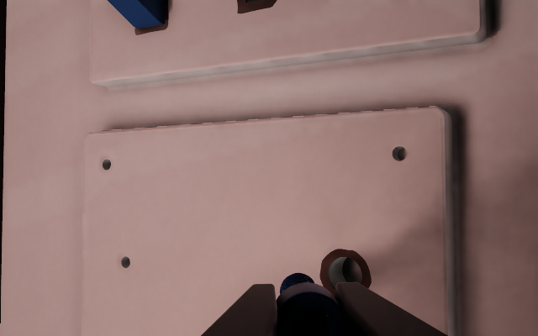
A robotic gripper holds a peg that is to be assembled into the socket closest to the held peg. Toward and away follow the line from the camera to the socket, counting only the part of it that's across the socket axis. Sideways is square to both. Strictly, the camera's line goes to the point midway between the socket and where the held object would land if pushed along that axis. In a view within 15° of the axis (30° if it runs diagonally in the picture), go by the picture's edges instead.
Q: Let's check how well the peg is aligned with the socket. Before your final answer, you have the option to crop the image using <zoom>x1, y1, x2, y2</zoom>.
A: <zoom>130, 56, 410, 336</zoom>
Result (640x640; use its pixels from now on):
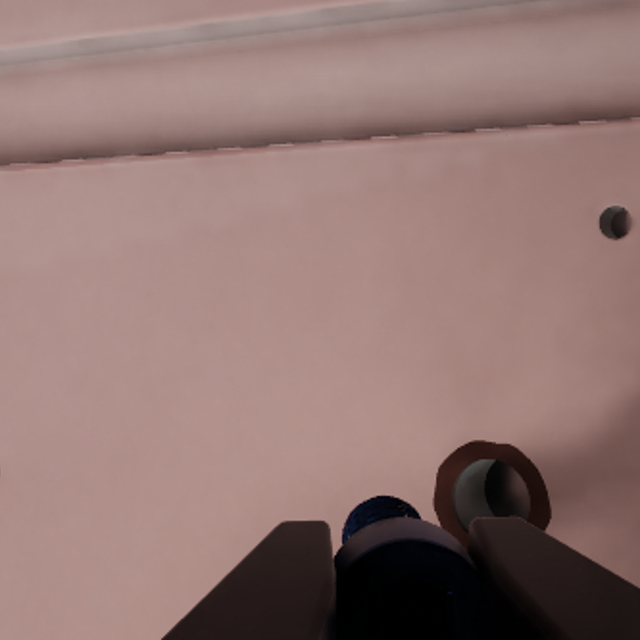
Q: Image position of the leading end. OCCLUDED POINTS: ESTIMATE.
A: (383, 536)
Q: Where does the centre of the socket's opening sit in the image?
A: (490, 501)
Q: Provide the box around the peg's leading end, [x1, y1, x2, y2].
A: [341, 493, 425, 578]
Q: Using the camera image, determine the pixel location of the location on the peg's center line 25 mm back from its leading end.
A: (406, 610)
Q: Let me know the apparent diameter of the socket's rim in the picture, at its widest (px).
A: 86 px
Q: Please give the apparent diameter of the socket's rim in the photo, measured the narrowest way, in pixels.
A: 77 px
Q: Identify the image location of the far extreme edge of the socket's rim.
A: (453, 513)
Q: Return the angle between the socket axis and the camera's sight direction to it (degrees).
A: 22.1°
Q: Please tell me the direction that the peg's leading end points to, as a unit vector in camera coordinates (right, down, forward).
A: [-0.02, -0.02, 1.00]
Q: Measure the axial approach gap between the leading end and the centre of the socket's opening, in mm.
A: 16.0 mm
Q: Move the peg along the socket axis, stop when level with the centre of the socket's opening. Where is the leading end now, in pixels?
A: (447, 514)
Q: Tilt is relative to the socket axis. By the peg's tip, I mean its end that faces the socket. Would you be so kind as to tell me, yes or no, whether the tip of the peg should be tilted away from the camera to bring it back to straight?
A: No
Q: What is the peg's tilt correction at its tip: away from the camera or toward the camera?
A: The tip needs 26.5° toward the camera.
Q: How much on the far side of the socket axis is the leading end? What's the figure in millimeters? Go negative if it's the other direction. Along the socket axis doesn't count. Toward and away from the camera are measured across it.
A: 5.1
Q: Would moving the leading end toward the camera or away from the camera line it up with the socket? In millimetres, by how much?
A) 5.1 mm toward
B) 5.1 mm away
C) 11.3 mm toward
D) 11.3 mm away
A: A
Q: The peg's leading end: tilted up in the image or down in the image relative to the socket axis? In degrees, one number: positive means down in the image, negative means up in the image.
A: -13.6
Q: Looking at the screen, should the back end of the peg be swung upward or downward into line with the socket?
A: upward
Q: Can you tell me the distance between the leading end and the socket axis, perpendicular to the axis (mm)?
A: 5.1 mm
